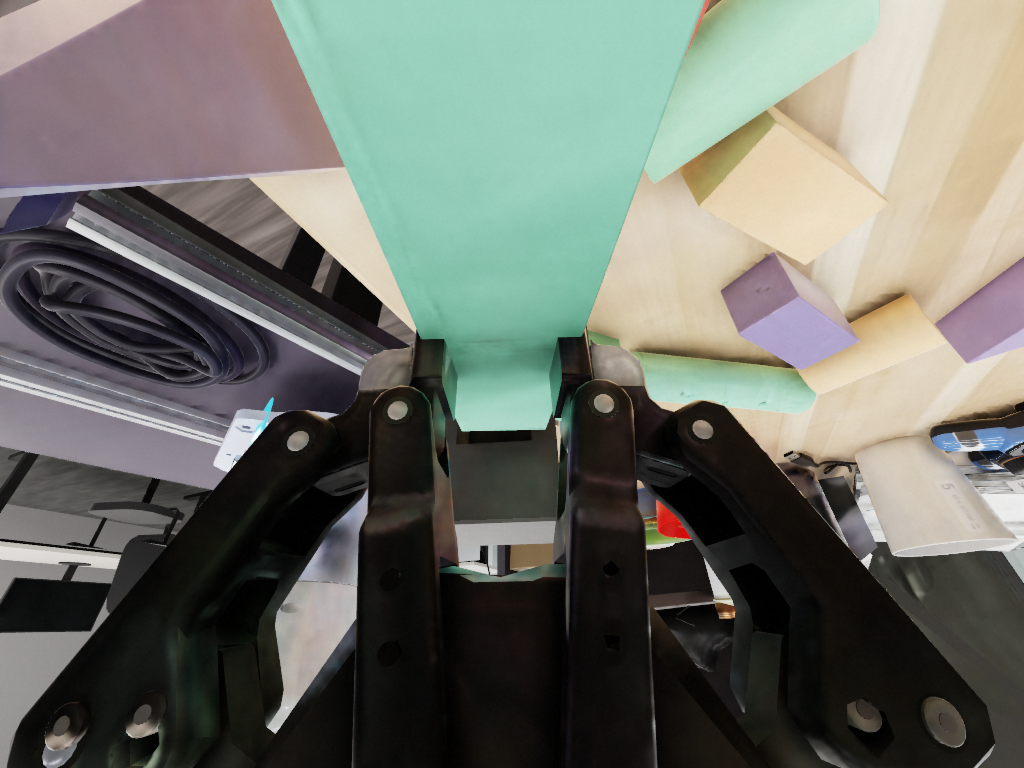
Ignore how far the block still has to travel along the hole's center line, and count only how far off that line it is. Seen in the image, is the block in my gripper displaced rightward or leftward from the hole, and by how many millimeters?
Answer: Rightward, 7 mm

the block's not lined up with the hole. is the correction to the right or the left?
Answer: to the left

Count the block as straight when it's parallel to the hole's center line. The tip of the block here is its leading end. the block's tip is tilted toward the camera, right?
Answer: no

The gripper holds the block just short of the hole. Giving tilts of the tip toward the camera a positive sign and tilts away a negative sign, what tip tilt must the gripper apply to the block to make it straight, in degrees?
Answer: +13°

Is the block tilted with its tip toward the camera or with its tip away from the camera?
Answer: It's tilted 13° with its tip away from the camera.

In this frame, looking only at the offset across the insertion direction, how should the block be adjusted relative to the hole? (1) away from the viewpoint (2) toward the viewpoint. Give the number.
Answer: 1

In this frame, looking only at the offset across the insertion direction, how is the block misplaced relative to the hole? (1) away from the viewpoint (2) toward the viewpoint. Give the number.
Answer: 2

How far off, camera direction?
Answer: 8 mm too close to the camera.

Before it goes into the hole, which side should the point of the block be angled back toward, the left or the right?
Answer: It should be angled back toward the right.

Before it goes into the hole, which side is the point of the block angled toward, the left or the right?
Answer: It's angled toward the left.

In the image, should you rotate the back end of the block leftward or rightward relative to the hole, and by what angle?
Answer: Leftward, 4°
